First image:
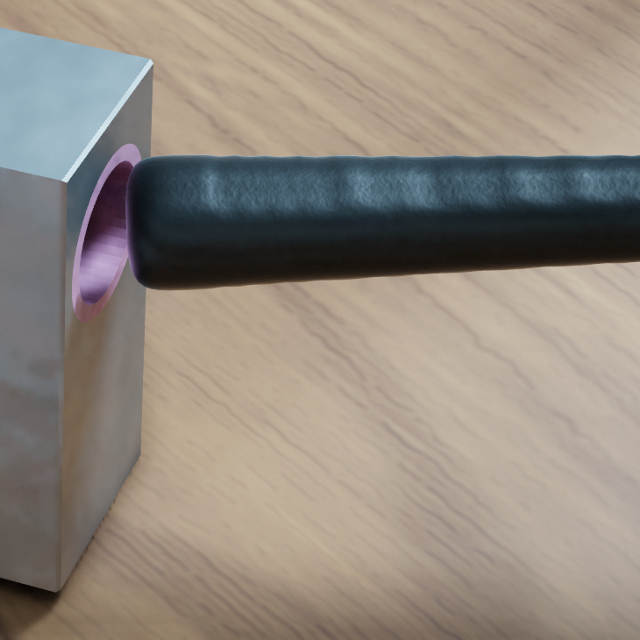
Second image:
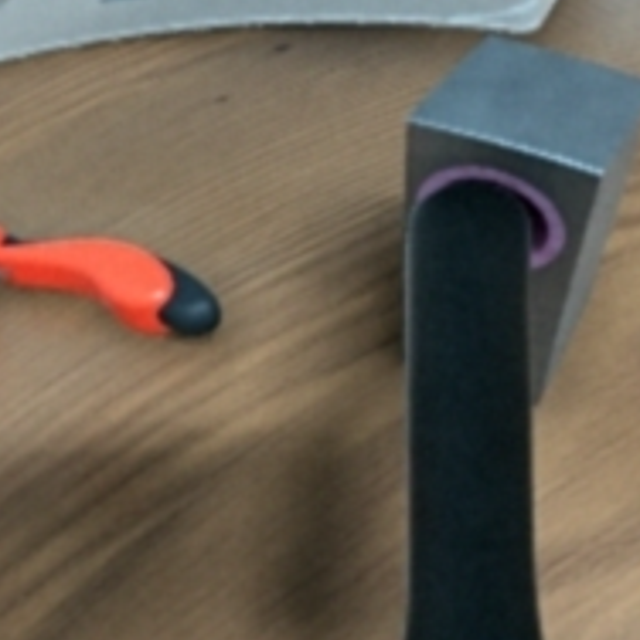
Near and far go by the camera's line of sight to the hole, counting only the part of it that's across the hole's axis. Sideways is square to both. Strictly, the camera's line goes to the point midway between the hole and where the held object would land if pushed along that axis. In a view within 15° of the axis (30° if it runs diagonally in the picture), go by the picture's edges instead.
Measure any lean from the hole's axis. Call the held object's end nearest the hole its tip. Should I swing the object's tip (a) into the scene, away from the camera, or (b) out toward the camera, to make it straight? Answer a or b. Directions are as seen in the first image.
a
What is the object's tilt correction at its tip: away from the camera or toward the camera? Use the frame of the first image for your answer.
The tip needs 16° away from the camera.
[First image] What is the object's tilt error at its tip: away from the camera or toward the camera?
The tip is off by 16° toward the camera.
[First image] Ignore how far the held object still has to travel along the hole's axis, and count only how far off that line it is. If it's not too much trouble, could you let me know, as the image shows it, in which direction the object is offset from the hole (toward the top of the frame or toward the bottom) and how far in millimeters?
Toward the top of the frame, 1.7 mm
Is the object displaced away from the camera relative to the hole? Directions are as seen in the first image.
No
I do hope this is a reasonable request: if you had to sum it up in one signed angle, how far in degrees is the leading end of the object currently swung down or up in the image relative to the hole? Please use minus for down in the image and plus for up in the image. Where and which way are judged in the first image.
-15°
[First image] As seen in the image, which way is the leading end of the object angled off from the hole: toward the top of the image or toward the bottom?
bottom
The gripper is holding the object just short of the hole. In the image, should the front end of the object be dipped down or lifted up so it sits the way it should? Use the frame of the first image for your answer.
up
